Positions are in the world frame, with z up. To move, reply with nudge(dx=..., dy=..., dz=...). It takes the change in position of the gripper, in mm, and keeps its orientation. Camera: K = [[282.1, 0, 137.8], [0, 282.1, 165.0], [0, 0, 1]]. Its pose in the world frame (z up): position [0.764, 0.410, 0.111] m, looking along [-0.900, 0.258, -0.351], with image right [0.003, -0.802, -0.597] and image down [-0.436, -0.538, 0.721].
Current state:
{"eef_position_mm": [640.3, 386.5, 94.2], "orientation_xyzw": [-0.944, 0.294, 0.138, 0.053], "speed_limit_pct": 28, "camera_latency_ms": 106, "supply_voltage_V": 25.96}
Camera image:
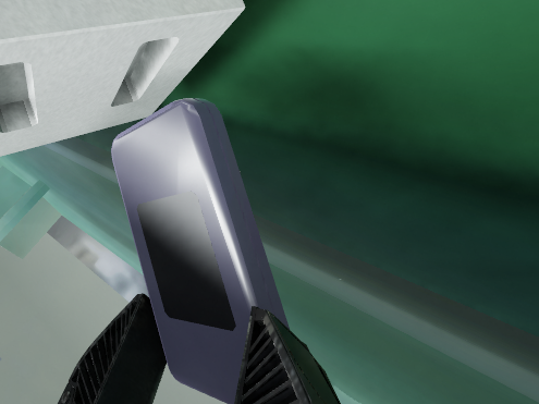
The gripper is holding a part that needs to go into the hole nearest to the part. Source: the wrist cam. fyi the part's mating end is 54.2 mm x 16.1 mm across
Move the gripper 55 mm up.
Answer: nudge(dx=0.0, dy=0.0, dz=55.0)
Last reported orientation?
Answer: [-0.944, 0.294, 0.138, 0.053]
